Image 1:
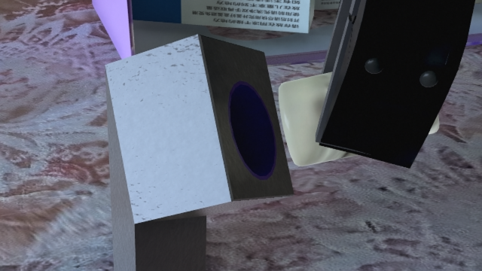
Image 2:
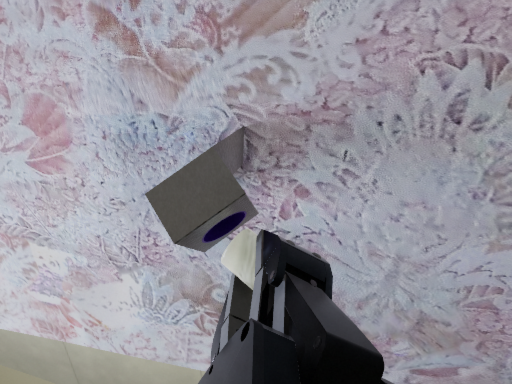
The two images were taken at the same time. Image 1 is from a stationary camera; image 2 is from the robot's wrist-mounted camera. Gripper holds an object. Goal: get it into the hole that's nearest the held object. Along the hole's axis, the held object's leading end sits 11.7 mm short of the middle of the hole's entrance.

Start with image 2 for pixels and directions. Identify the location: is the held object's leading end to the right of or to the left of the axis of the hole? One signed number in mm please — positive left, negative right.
0.9

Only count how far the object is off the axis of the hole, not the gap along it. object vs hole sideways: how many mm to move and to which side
0.9 mm, right

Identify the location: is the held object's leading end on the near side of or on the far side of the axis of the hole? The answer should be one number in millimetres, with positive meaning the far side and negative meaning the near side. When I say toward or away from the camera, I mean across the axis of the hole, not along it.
1.6

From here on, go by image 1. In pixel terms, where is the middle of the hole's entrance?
[253, 130]

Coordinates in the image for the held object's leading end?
[286, 125]

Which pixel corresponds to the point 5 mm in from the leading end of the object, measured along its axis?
[303, 122]

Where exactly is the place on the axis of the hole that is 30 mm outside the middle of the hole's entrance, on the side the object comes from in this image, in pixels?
[343, 106]

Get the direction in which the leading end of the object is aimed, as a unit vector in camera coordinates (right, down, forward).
[-0.97, 0.20, 0.16]

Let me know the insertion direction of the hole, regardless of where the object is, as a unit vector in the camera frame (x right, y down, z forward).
[-0.88, 0.23, 0.42]

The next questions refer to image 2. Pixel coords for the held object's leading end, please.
[234, 244]

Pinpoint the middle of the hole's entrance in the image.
[224, 227]

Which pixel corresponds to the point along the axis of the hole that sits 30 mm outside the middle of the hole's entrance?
[252, 269]

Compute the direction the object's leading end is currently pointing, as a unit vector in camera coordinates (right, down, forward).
[-0.77, -0.58, 0.27]

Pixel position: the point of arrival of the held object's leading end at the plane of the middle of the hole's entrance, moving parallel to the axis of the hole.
[223, 228]

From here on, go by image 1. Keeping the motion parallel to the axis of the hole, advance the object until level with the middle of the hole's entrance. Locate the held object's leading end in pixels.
[252, 134]

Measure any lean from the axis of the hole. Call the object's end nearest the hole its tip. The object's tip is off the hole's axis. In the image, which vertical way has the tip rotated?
Up

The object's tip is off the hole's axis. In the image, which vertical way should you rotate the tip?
Down

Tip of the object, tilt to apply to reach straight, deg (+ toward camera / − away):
-16°

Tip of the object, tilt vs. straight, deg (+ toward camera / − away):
16°
